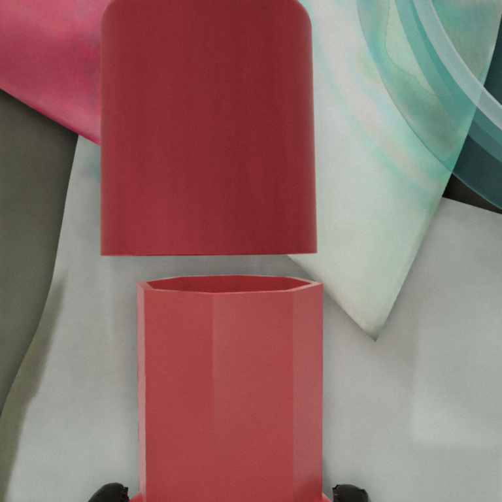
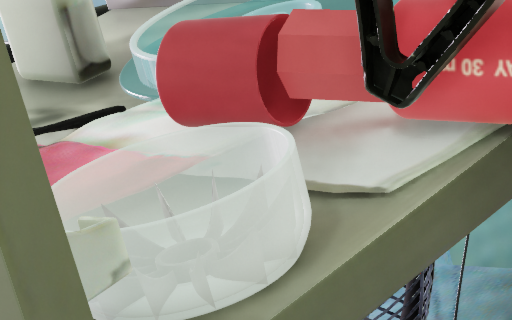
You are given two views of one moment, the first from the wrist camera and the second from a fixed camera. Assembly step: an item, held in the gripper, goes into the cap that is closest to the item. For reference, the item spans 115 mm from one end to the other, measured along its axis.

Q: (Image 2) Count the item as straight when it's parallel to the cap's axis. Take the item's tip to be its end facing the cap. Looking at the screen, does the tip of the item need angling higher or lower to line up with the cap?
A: Lower
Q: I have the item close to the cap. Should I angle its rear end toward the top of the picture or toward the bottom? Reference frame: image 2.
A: Top
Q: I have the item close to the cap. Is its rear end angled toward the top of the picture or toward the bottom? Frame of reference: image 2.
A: Bottom
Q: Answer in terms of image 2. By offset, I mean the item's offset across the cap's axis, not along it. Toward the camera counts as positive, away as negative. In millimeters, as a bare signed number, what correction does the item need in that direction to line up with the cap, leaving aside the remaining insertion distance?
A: 1.8
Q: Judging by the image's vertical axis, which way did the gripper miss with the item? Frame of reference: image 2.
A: Up
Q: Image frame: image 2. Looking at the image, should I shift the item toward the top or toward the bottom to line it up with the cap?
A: Shift it toward the bottom of the image.
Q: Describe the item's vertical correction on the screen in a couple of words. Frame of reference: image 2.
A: Move it down
